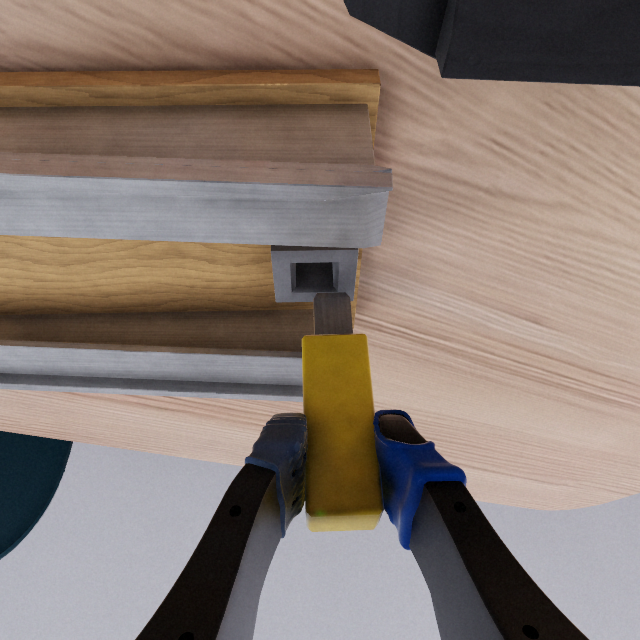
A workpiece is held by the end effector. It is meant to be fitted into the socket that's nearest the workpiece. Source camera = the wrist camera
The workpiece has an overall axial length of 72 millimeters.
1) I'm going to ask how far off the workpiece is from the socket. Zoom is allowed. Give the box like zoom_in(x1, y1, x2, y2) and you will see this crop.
zoom_in(220, 240, 420, 440)
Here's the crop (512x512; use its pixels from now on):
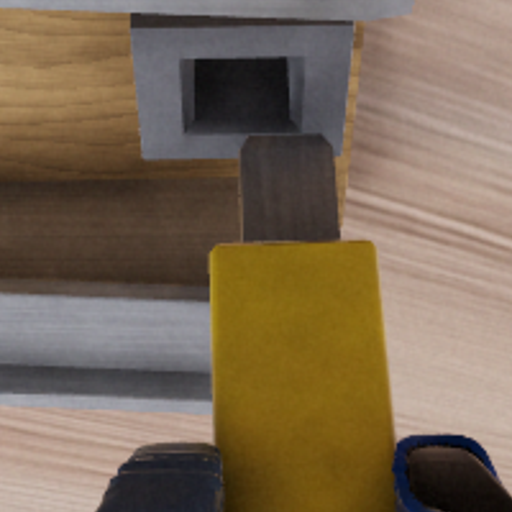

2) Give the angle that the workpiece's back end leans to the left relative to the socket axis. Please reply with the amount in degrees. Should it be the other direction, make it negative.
-1

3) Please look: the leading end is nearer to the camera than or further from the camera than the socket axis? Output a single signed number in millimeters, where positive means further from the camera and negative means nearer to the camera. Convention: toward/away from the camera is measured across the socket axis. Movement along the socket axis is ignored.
3

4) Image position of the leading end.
x=284, y=155

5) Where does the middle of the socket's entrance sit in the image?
x=242, y=97

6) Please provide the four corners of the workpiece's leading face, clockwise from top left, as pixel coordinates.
x=242, y=132, x=327, y=129, x=323, y=176, x=243, y=179

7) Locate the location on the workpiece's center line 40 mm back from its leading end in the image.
x=300, y=438

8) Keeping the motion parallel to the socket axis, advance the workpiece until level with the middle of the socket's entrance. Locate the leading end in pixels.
x=282, y=111
